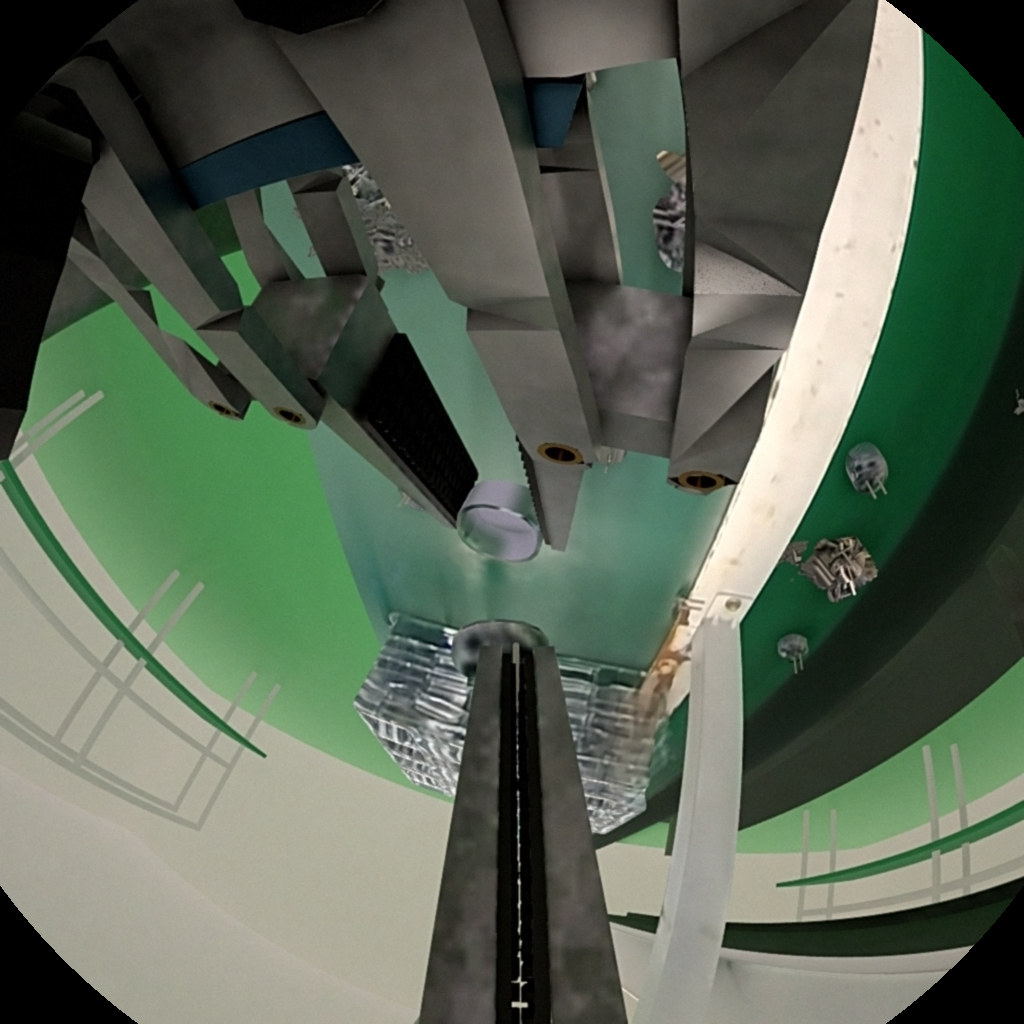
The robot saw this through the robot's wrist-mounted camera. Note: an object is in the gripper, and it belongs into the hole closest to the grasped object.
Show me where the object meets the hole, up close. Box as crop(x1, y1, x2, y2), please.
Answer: crop(430, 490, 670, 730)
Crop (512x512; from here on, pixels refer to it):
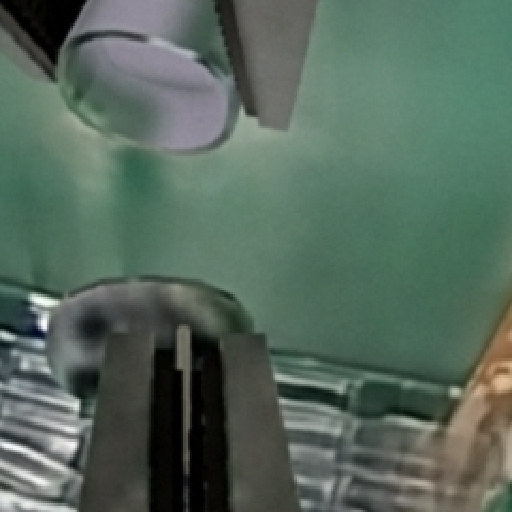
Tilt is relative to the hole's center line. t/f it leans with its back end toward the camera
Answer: true
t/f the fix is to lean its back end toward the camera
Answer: false
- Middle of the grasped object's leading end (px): (150, 345)
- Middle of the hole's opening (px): (145, 94)
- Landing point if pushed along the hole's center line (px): (230, 113)
